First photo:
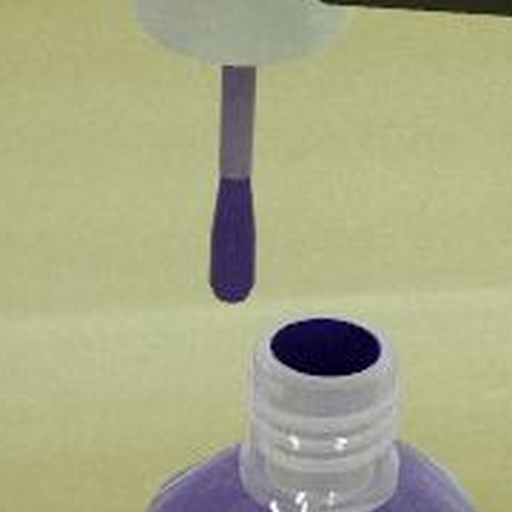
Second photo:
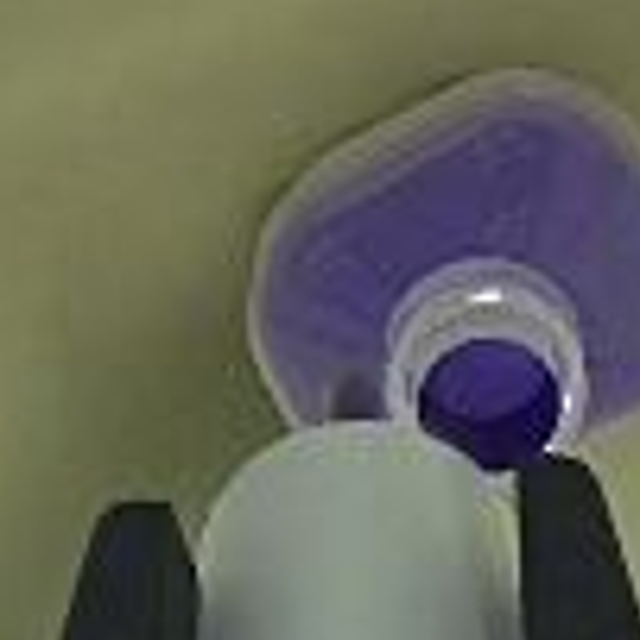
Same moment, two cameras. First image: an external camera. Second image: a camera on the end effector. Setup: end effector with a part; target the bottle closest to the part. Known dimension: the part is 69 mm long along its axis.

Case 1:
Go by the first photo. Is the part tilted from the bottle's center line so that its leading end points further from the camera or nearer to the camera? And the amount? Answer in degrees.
Further, 5 deg

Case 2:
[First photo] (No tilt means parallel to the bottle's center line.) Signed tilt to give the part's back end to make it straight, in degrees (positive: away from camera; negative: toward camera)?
+5°

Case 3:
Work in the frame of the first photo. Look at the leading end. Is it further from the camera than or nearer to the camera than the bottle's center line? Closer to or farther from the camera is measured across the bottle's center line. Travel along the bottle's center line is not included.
Further

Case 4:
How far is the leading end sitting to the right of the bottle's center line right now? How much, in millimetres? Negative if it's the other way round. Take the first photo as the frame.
-8.1

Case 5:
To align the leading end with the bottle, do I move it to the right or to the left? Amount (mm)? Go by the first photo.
Right, 8.1 mm
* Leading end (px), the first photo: (231, 293)
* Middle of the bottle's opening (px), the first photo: (326, 346)
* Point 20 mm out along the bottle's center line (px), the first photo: (337, 135)
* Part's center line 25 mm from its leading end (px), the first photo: (240, 38)
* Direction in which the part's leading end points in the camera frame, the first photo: [-0.06, 0.81, 0.59]
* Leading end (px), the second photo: (356, 386)
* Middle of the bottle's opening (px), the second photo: (489, 407)
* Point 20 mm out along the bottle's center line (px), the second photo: (502, 505)
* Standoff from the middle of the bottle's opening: 2.6 mm
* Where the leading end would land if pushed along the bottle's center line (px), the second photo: (357, 375)
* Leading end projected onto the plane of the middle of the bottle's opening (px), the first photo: (230, 320)

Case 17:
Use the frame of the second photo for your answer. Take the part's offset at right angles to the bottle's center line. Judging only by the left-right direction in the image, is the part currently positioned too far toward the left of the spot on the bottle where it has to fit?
Yes

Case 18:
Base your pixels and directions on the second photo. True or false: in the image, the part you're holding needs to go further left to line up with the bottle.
False
